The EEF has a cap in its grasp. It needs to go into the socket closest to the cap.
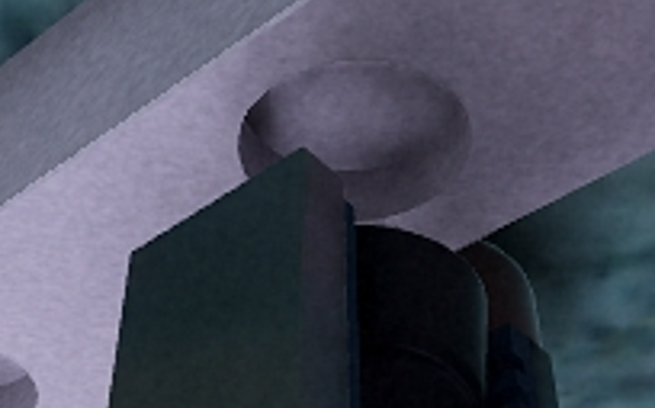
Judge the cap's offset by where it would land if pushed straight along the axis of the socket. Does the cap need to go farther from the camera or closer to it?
Closer to the camera, by 2.0 mm.
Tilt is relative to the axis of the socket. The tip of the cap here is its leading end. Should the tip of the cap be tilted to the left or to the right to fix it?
The tip should be tilted to the left.
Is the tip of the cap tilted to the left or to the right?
The tip is tilted to the right.
